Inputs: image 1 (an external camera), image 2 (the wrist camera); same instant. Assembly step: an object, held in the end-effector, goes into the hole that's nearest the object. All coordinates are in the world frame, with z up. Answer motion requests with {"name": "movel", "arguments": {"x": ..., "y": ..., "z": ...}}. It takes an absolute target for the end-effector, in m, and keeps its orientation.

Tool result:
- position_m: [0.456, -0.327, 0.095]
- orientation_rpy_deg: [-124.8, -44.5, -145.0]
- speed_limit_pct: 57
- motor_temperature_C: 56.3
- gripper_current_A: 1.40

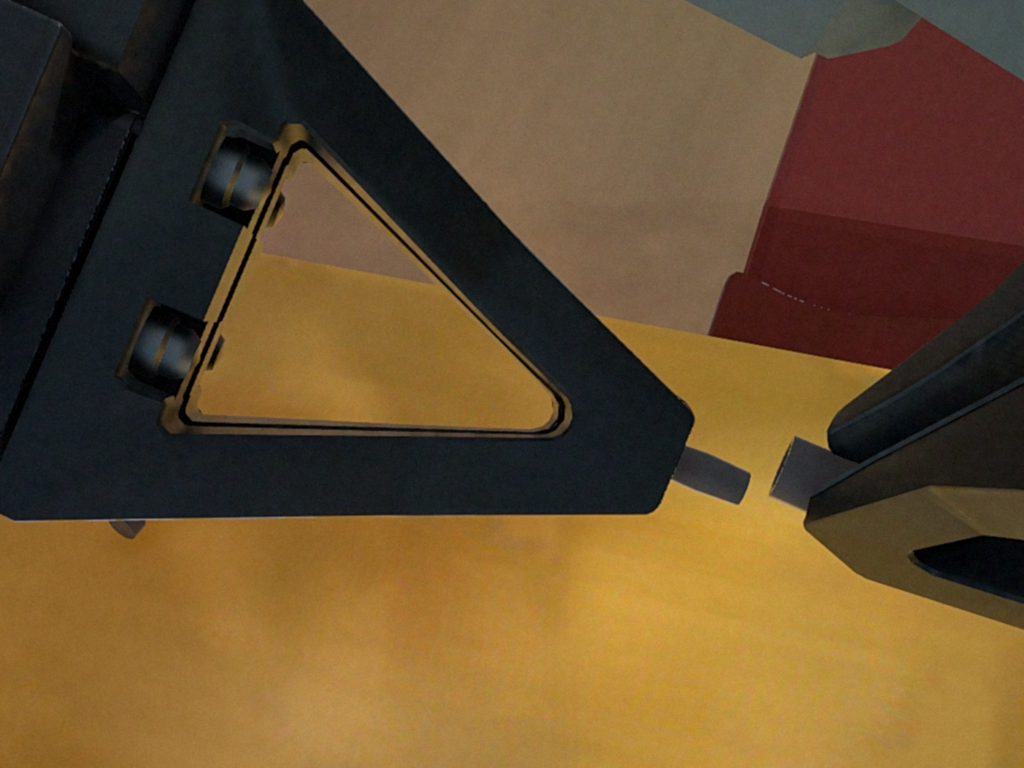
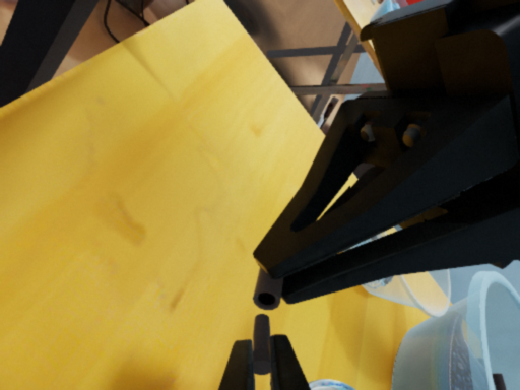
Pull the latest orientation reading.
[-124.8, -44.5, -145.0]
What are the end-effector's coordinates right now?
[0.456, -0.327, 0.095]
